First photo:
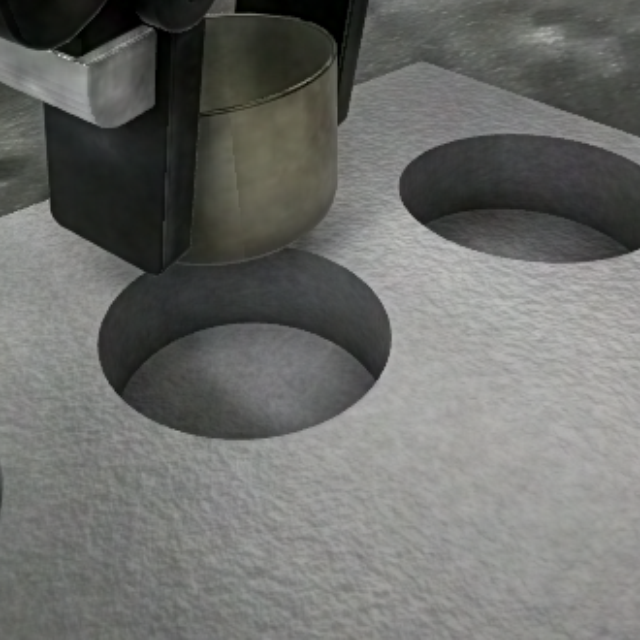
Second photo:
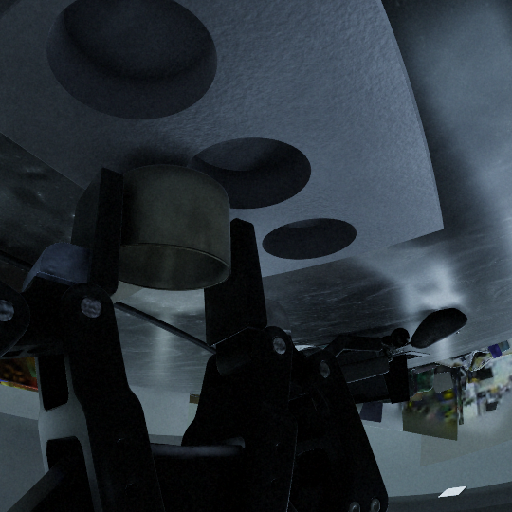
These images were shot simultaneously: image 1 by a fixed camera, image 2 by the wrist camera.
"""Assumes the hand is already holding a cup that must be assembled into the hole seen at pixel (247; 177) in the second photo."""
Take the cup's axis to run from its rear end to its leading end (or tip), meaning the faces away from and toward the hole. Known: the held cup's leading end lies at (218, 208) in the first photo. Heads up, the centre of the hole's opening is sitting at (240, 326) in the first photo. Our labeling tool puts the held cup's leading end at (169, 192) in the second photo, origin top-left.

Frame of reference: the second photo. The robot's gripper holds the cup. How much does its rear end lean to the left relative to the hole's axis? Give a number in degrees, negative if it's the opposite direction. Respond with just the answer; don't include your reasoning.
0.3

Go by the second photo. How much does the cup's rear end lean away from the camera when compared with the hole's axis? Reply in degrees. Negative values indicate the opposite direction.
1.2

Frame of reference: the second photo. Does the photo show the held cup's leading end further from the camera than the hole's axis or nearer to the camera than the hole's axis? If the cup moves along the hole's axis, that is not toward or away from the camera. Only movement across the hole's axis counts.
further
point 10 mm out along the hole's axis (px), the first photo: (235, 271)
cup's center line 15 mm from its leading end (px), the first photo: (208, 130)
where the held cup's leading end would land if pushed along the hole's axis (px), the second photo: (169, 181)
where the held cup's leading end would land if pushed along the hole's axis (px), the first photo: (220, 228)

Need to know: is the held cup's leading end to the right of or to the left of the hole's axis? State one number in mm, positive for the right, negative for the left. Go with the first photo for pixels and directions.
-1.6

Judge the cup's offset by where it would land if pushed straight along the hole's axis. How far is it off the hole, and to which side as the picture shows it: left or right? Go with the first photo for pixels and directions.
1.6 mm to the left

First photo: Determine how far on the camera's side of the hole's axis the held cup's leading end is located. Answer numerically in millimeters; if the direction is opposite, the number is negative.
-26.0
